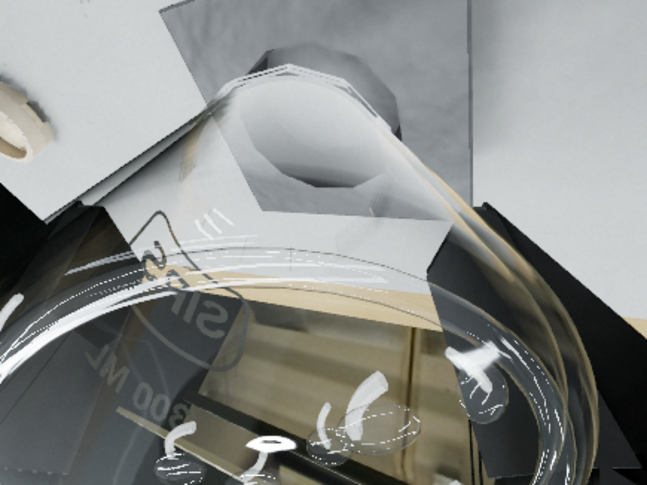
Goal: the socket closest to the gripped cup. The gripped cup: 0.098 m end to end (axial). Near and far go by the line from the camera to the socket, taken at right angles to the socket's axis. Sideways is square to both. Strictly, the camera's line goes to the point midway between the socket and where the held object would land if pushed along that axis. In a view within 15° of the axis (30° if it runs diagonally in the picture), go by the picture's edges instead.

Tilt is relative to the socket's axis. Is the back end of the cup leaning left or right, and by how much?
Right, 9°

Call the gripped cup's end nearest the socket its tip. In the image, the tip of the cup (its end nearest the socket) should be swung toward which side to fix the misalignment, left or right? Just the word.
right

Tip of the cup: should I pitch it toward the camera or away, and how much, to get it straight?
Toward, 27°

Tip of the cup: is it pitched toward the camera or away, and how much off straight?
Away, 27°

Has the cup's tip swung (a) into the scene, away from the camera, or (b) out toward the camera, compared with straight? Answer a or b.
a
